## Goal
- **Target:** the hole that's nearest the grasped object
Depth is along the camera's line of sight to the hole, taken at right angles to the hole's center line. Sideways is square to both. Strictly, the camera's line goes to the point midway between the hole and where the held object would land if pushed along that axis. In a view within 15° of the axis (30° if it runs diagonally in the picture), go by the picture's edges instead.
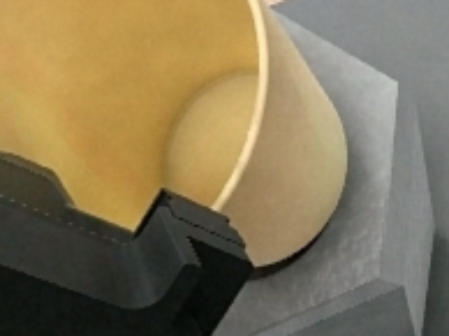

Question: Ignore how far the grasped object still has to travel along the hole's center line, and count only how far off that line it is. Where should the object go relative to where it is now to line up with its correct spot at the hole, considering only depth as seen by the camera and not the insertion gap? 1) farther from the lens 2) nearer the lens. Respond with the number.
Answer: 1
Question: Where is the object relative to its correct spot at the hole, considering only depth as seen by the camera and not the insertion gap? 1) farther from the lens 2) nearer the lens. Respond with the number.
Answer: 2
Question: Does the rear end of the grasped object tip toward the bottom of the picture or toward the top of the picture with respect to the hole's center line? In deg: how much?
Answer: down, 1°
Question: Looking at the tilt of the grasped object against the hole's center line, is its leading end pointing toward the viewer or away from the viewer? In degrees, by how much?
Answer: toward, 1°
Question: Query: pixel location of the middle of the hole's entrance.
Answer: (233, 166)
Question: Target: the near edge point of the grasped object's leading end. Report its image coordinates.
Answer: (338, 205)
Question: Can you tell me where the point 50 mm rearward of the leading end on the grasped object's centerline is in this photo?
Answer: (156, 121)
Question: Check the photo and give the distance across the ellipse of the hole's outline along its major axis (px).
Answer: 227 px
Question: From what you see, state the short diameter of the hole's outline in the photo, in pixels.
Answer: 203 px
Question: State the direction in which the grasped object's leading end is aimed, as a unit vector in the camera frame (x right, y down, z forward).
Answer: [0.47, 0.28, 0.84]
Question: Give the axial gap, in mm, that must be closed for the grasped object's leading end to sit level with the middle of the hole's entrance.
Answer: 1.6 mm
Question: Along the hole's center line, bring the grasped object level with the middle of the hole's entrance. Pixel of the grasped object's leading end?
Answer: (252, 163)
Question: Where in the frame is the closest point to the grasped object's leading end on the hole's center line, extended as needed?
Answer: (231, 165)
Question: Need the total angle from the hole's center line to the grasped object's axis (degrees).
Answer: 2°
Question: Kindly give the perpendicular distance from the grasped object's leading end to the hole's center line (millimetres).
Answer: 5.9 mm
